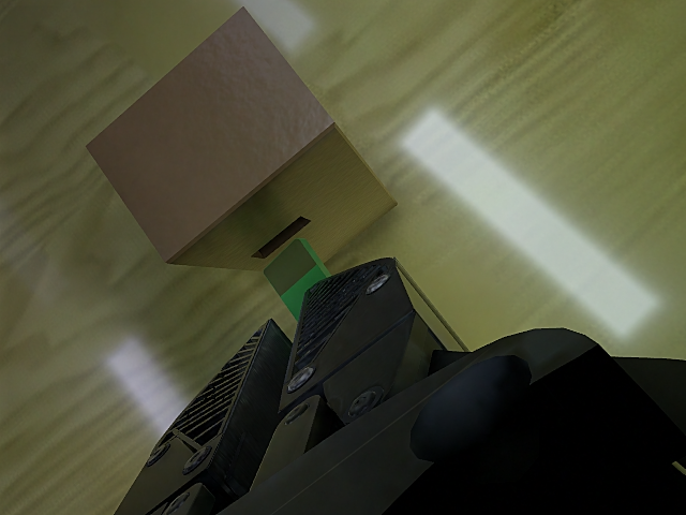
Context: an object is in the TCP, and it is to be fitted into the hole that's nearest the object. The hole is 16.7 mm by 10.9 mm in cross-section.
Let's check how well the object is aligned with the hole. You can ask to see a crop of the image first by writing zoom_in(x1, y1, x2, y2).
zoom_in(210, 200, 320, 310)
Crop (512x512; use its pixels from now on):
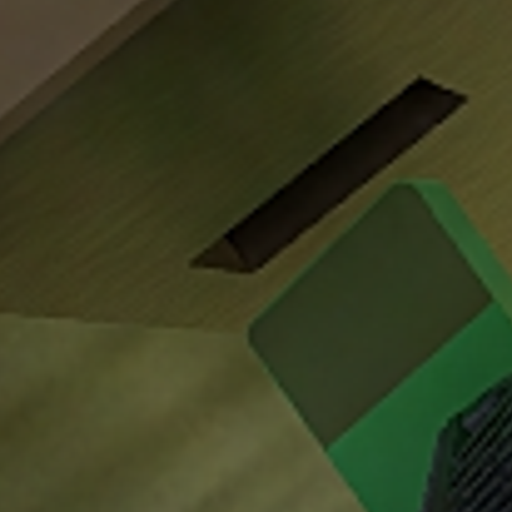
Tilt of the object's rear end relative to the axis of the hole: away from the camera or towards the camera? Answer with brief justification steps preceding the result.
If it were straight, the object would be seen about 76° from end-on
It's seen about 83° from end-on
Its rear end leans 83 - 76 = 7° away from the camera, so its leading end points towards the camera
Answer: away
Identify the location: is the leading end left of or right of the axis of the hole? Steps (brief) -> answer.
Leading end at (336, 235), hole at (332, 179)
Gap along the axis ≈ 2.8 mm
Pushed straight in, it lands at (307, 195)
Its miss has a component of 29.9 px left
Scale that way ≈ 17.77 px/mm
Offset = 29.9 / 17.77 = 1.7 mm
Answer: left
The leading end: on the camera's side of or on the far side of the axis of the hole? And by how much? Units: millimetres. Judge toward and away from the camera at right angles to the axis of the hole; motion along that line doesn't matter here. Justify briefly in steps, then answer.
Leading end at (336, 235), hole at (332, 179)
Gap along the axis ≈ 2.8 mm
Pushed straight in, it lands at (307, 195)
Its miss has a component of 1.7 px towards the camera
Scale that way ≈ 4.49 px/mm
Offset = 1.7 / 4.49 = 0.4 mm
Answer: camera's side, 0.4 mm
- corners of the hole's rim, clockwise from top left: (185, 265), (419, 76), (470, 99), (252, 274)
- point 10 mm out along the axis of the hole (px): (435, 319)
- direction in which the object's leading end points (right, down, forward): [-0.58, -0.81, 0.06]
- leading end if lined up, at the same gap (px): (361, 219)
